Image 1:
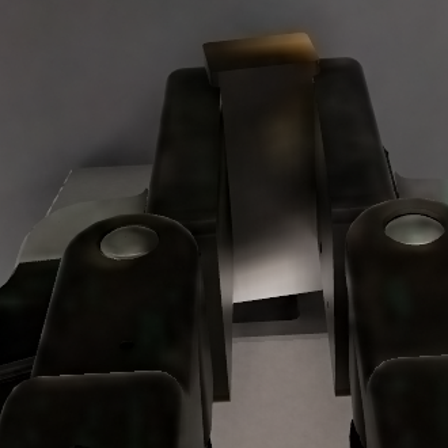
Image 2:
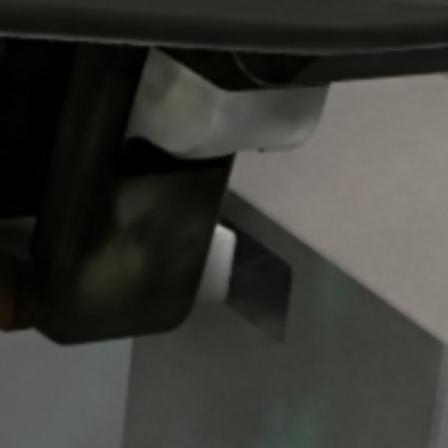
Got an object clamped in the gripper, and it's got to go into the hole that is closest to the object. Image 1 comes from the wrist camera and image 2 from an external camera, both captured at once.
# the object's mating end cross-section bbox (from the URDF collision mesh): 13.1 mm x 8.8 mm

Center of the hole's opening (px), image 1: (241, 304)
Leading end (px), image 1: (271, 277)
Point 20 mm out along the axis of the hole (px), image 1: (232, 158)
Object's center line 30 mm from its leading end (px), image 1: (261, 65)
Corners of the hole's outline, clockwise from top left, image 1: (187, 289), (298, 284), (300, 319), (180, 325)
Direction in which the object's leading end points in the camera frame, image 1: [0.04, 0.94, 0.35]
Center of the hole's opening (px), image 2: (246, 276)
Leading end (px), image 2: (193, 251)
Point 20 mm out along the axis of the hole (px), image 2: (110, 323)
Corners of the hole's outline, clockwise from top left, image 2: (209, 206), (293, 267), (283, 346), (200, 285)
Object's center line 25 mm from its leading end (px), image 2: (25, 272)
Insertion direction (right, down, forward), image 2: [0.69, -0.29, 0.66]
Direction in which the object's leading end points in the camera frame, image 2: [0.66, -0.12, 0.74]
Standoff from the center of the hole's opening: 5 mm
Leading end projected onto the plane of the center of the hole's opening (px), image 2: (225, 240)
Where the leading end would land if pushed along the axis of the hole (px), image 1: (273, 311)
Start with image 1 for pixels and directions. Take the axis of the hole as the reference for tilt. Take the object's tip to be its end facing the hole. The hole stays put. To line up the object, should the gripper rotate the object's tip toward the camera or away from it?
Rotate the tip 11° toward the camera.
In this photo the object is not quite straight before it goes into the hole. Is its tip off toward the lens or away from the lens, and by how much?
Away from the lens, 11°
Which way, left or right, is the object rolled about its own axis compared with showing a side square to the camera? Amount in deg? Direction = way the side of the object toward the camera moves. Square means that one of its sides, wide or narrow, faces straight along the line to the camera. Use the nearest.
Right, 8°
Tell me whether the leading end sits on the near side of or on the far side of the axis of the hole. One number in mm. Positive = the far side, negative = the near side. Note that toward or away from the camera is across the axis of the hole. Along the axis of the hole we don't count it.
-3
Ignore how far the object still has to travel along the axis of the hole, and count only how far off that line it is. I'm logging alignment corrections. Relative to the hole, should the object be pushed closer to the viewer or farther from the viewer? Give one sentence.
It should be pushed farther from the viewer.
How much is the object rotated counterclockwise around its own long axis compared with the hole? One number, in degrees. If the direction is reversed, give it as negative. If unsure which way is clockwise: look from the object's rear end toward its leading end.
10
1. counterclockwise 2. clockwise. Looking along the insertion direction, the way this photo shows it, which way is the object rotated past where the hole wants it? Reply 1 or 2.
1
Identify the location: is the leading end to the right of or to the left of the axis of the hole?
Right
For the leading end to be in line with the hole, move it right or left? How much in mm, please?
Left, 4 mm
